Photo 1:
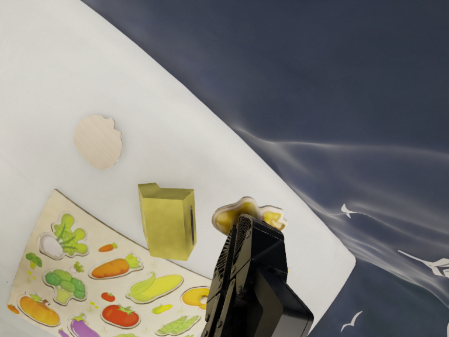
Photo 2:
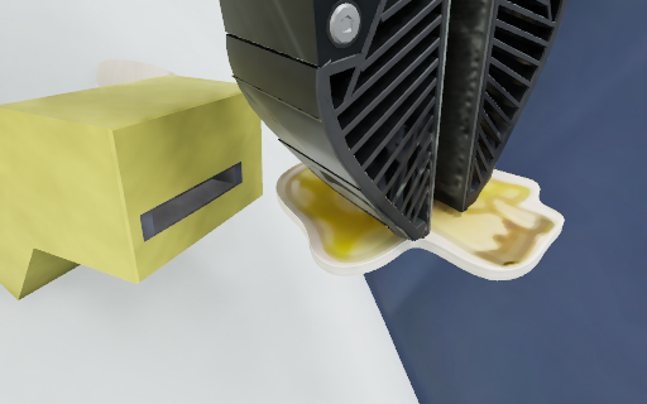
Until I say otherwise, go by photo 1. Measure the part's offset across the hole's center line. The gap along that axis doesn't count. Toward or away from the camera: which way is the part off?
Toward the camera
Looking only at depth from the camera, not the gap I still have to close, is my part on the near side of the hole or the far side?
It's on the near side.
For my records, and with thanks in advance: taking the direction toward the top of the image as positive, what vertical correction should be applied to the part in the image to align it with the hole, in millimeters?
-6.5 mm
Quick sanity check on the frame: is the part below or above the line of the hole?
Above
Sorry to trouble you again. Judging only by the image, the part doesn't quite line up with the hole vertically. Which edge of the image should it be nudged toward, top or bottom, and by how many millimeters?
Bottom, 6.5 mm
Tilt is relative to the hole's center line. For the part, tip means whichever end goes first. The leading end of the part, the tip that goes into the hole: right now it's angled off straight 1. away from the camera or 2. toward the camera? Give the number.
1
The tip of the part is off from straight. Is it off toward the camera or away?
away
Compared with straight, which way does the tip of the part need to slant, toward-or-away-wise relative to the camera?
Toward the camera
